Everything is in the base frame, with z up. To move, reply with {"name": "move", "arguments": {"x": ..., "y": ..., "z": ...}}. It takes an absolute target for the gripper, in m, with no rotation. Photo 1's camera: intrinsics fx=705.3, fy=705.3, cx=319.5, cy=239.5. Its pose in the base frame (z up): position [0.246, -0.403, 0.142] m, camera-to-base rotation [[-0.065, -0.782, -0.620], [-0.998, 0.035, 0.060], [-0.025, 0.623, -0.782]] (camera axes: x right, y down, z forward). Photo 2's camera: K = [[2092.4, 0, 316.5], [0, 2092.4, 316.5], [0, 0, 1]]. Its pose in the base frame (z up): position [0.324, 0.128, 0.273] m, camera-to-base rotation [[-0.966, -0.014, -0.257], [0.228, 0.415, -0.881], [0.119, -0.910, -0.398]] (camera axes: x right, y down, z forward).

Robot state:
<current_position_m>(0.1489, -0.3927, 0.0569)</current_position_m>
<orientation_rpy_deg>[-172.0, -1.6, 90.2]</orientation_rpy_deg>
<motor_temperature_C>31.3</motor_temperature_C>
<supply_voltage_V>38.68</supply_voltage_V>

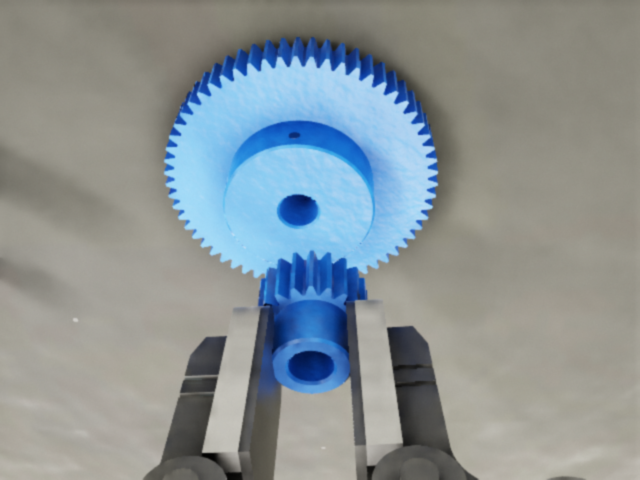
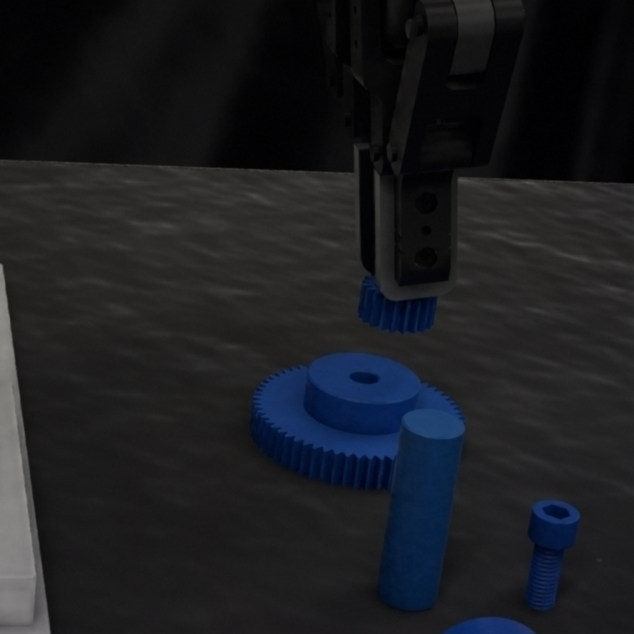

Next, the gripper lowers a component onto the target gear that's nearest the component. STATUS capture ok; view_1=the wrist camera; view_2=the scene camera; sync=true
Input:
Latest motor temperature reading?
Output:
31.3 C
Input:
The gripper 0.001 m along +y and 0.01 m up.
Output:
{"name": "move", "arguments": {"x": 0.1489, "y": -0.3917, "z": 0.0669}}
